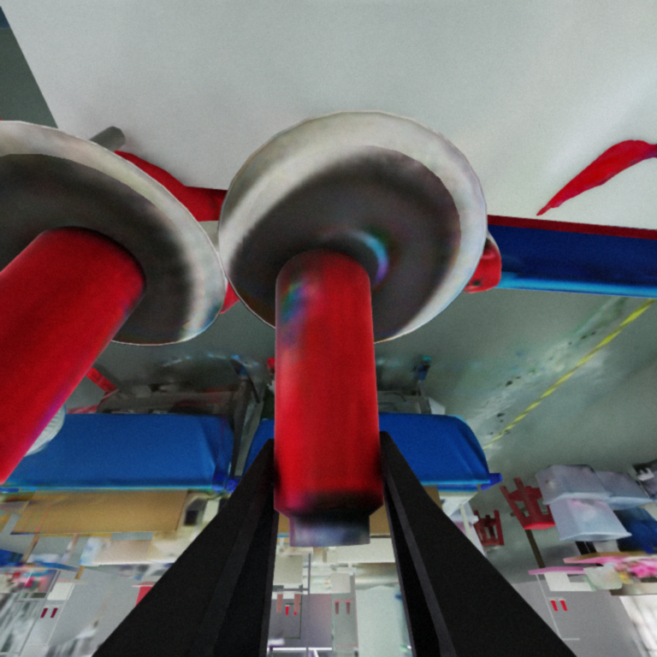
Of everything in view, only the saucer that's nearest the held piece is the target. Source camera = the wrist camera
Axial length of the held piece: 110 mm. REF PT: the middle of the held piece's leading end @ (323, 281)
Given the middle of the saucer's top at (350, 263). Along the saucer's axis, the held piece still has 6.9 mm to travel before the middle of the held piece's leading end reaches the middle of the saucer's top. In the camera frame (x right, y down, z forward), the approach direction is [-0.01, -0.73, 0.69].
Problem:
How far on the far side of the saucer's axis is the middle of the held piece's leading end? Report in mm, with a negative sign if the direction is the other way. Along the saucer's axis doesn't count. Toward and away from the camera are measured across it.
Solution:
5.1

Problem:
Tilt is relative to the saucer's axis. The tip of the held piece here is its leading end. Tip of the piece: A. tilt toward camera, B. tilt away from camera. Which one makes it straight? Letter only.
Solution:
B

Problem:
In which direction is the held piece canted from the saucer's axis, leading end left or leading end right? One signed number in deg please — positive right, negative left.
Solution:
-1

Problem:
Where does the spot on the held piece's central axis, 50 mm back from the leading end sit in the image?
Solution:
(325, 370)

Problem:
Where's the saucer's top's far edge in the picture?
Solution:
(351, 346)

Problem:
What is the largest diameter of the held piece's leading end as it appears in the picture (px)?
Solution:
88 px

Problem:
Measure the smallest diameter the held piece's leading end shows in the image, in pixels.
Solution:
60 px

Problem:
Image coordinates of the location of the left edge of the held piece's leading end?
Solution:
(279, 284)

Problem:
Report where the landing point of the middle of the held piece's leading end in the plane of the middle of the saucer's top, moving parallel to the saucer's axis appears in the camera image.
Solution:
(323, 273)

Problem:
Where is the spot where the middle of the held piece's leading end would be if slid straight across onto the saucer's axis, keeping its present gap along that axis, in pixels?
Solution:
(351, 272)
